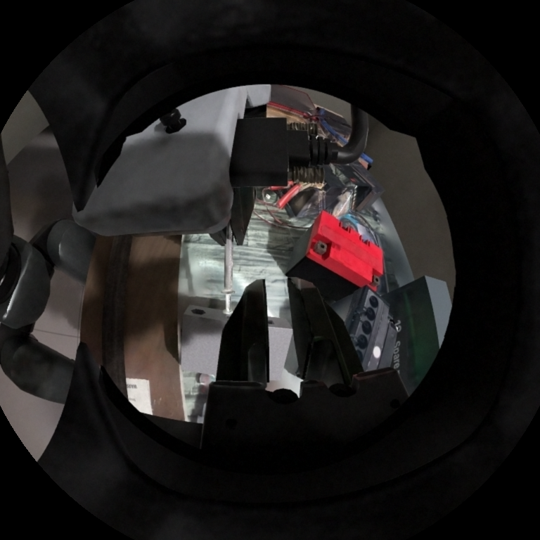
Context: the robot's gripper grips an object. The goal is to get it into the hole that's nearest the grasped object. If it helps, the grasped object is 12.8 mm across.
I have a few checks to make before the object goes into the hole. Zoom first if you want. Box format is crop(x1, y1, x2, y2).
crop(180, 240, 280, 340)
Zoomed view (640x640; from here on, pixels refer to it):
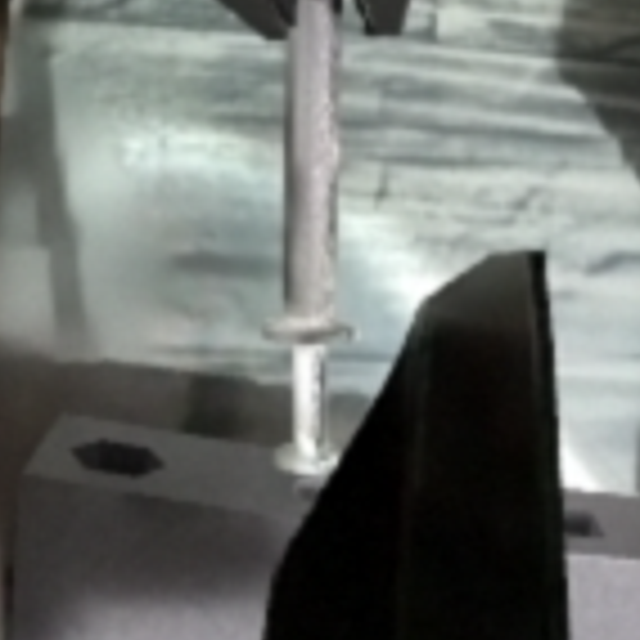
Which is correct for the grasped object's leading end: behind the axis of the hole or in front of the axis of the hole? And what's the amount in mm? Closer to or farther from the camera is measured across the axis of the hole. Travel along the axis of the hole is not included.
in front, 3.8 mm
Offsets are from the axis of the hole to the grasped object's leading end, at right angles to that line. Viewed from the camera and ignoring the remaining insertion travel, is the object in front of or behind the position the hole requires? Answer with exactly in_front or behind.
in_front
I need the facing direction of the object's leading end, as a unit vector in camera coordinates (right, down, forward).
[-0.03, 1.00, 0.07]
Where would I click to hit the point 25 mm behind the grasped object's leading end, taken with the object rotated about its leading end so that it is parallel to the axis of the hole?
[338, 282]
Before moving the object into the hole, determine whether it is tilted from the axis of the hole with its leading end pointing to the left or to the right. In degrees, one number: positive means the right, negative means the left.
9
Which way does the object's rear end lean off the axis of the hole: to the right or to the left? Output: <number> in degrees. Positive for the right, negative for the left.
-9
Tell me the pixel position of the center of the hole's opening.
[343, 493]
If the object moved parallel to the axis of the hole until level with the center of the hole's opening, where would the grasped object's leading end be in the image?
[306, 497]
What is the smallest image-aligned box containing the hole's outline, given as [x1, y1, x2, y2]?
[292, 474, 393, 513]
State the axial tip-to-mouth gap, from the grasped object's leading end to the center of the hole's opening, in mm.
5.1 mm
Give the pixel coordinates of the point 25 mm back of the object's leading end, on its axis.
[310, 277]
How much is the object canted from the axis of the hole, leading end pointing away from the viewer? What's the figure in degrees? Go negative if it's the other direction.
-4
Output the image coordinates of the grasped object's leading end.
[311, 463]
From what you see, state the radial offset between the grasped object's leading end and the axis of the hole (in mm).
6.2 mm
